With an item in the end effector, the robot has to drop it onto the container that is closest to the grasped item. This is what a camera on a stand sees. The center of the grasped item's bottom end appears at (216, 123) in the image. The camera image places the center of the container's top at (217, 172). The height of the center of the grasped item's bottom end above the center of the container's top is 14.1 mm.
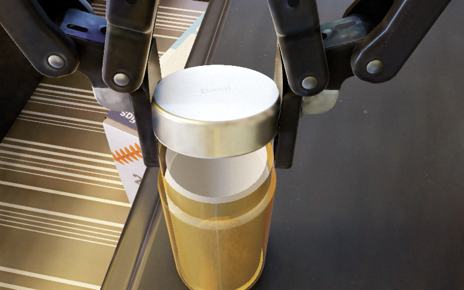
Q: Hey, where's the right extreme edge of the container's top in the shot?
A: (274, 170)
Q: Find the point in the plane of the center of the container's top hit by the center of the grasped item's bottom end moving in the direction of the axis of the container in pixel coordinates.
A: (217, 147)
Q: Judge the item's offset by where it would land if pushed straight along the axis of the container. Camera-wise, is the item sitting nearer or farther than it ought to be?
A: farther
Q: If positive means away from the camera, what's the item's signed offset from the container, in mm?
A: +11.4 mm
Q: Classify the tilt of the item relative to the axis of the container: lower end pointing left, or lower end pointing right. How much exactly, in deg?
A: 1° left
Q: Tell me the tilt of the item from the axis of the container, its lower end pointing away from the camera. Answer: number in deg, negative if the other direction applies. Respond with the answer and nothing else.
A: -19
